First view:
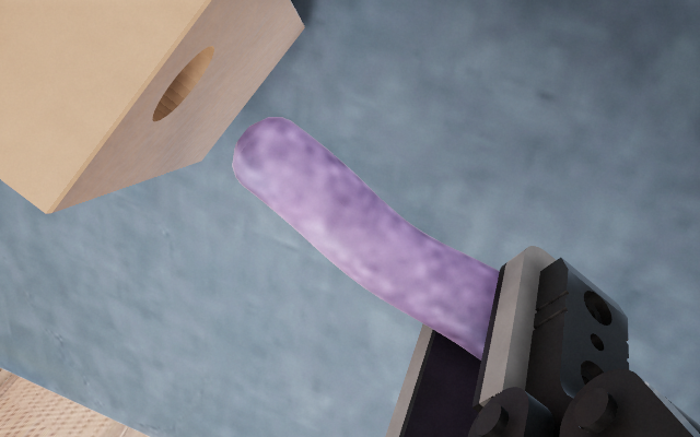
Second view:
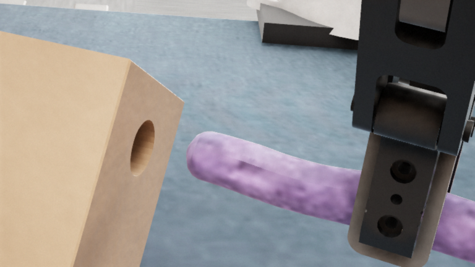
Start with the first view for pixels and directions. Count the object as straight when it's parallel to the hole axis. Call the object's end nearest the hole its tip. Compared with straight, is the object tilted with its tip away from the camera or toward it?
It's tilted with its tip toward the camera.

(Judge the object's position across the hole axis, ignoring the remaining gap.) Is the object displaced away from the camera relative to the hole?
No

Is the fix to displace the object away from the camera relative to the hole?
Yes
